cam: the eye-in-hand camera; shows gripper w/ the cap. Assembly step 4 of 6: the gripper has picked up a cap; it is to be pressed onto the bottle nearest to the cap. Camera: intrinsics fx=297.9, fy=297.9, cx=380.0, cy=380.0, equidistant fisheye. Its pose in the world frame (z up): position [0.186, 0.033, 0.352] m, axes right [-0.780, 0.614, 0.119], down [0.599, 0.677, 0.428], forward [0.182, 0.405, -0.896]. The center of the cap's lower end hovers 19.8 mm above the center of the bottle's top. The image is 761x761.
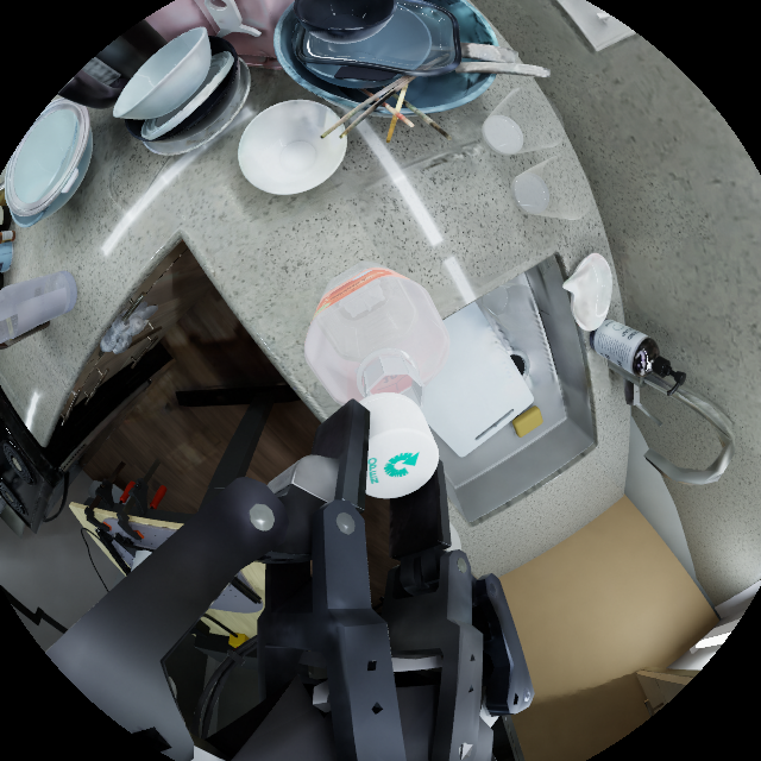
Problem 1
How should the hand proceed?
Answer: Tilt the cap's tail end 4.6° left, pivoting on its leading end. Move the cap 8.8 mm right. Then slide it straight on.
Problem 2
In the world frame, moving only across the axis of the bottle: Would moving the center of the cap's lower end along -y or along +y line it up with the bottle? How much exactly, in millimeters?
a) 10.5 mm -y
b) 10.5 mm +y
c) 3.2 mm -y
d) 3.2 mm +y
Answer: d
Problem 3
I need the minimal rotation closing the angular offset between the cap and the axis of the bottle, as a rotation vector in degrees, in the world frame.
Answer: [1, 4, 0]
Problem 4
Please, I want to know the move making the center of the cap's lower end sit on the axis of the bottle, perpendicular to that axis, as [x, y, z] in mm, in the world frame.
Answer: [-8.3, 3.2, 0.0]
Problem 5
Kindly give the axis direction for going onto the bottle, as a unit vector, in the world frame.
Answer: [0.00, 0.00, -1.00]
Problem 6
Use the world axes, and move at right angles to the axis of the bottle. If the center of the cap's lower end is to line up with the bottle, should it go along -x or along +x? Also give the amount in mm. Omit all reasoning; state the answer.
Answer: 8.3 mm -x
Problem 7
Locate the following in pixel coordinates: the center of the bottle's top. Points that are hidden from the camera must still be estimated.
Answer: (396, 398)
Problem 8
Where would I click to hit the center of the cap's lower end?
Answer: (382, 430)
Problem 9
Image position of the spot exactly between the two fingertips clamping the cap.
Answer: (382, 444)
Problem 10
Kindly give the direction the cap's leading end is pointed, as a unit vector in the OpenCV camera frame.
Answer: [-0.19, -0.40, 0.90]
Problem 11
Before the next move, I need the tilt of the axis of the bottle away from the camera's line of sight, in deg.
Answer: 30.6
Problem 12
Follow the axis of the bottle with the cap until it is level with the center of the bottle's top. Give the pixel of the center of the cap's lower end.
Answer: (377, 404)
